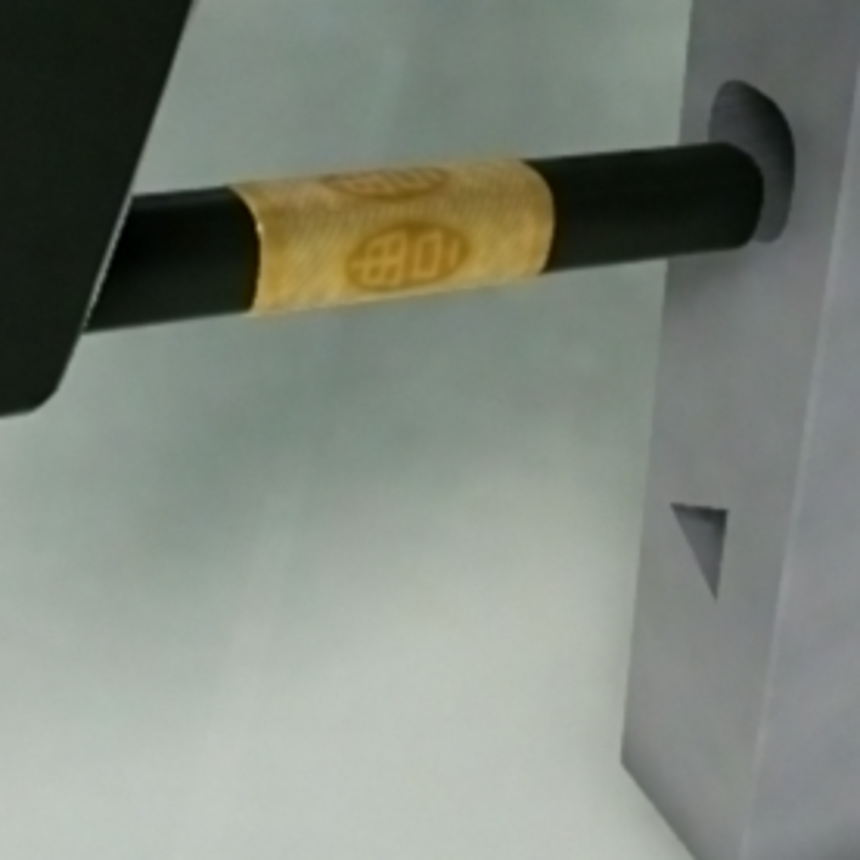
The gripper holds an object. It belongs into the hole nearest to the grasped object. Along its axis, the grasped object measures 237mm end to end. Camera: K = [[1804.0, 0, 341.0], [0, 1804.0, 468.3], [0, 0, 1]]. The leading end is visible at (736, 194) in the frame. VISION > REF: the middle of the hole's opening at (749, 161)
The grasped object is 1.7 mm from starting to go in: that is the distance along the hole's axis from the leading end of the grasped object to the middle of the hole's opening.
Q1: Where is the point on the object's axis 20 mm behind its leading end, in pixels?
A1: (482, 222)
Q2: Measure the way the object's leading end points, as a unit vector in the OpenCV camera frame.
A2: [0.88, -0.15, 0.46]
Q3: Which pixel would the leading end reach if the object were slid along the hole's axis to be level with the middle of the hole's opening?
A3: (757, 190)
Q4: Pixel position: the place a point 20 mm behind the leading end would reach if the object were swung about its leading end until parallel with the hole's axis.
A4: (462, 252)
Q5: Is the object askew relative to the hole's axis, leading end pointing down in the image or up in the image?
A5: down
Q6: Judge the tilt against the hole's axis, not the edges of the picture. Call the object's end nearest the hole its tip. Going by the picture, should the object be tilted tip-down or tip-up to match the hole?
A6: tip-up
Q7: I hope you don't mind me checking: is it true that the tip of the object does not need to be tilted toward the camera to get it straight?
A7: No
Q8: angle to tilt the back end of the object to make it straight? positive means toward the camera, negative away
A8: -9.3°
